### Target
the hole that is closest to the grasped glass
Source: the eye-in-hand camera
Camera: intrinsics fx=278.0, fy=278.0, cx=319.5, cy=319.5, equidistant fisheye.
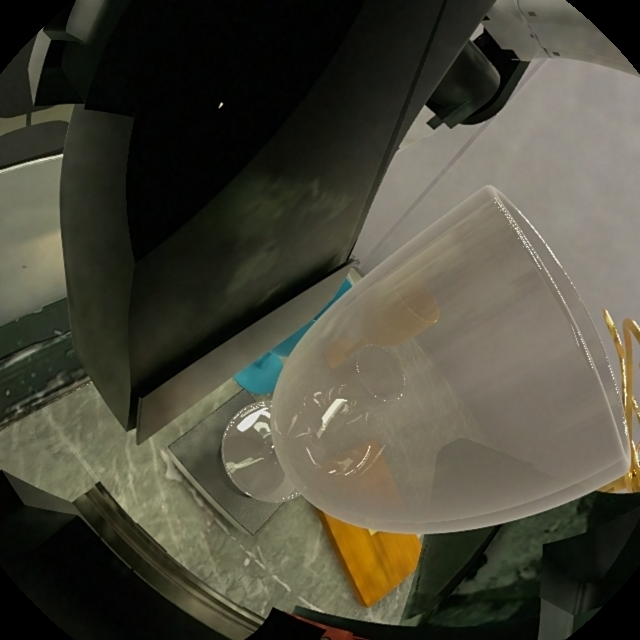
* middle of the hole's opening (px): (252, 462)
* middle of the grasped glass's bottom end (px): (273, 451)
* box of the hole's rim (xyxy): [216, 428, 286, 498]
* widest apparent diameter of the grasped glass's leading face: 103 px
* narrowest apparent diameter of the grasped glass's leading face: 96 px
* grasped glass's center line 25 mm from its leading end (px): (287, 447)

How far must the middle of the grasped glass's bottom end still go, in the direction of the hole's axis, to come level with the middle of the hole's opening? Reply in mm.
Unclear at this size: about 70 to 99 mm. A closer look would settle it.
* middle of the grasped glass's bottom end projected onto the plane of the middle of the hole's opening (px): (238, 465)
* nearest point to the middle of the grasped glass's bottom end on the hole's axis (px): (292, 446)
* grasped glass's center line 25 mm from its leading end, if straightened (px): (289, 444)

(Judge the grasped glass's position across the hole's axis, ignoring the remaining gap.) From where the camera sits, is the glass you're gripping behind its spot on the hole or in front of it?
In front

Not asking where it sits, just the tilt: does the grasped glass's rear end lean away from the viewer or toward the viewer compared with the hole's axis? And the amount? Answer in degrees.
toward, 4°
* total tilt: 5°
